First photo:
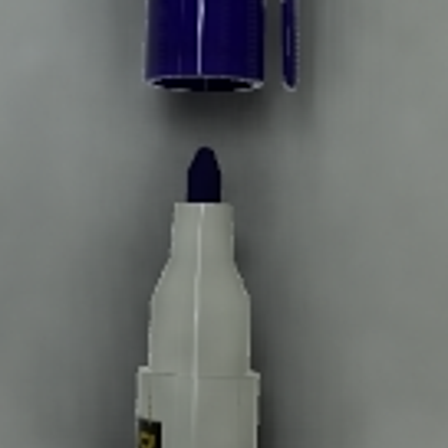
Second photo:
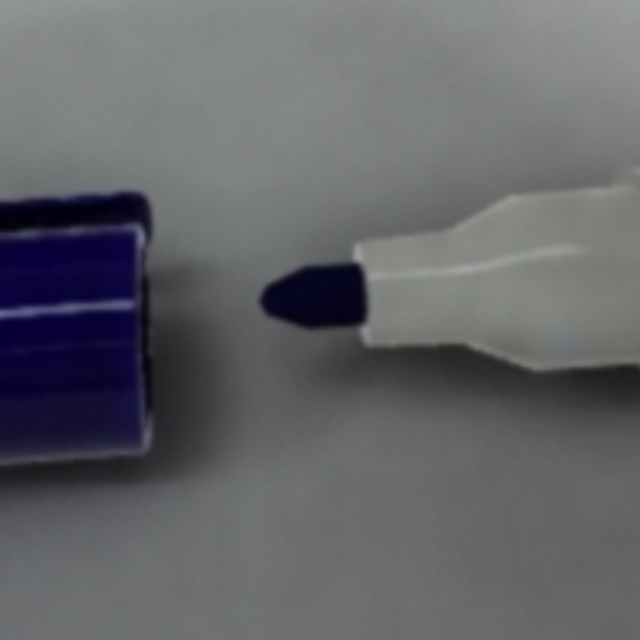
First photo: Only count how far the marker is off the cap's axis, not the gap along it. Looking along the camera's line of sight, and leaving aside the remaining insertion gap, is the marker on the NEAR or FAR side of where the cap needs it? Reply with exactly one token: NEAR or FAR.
NEAR
